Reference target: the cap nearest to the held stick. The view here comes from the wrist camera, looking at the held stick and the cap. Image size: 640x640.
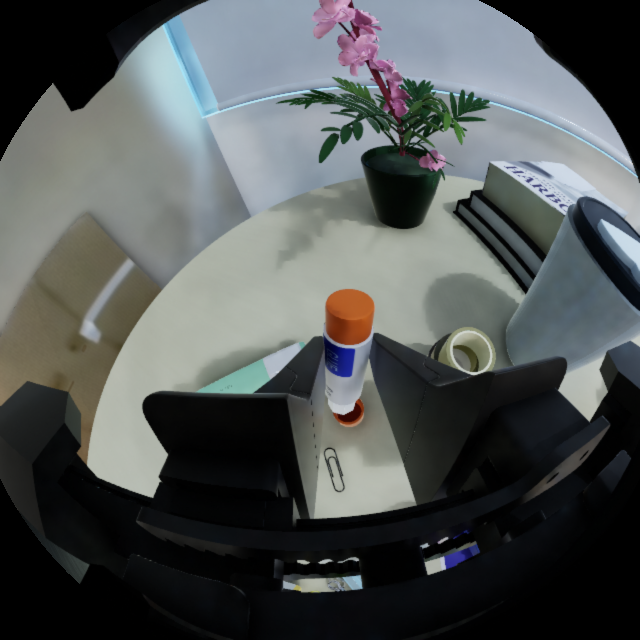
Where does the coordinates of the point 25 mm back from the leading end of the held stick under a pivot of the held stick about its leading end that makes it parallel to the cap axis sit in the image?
(337, 393)
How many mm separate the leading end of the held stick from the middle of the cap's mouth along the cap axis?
Unclear when looking along the axis: roughly 12 to 30 mm. A side view would help.
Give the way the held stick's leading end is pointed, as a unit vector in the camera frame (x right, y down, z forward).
[0.03, 0.72, 0.69]
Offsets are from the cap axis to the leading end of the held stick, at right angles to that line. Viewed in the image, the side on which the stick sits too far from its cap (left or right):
Left
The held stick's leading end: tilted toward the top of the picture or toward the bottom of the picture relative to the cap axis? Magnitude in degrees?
15.4 degrees down
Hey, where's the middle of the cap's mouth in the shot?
(348, 409)
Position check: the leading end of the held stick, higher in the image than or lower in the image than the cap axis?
higher
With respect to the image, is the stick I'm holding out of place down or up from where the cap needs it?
up
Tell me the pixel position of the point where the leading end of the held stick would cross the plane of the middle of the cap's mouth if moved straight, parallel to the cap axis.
(344, 407)
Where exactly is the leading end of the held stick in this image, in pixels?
(341, 402)
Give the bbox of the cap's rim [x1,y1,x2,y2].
[334, 396, 361, 422]
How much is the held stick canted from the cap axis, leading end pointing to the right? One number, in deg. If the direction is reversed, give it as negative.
-7.6
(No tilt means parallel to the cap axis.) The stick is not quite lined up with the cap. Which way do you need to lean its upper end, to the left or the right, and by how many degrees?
To the left, 7.6°
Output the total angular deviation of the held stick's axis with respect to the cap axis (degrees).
17.3
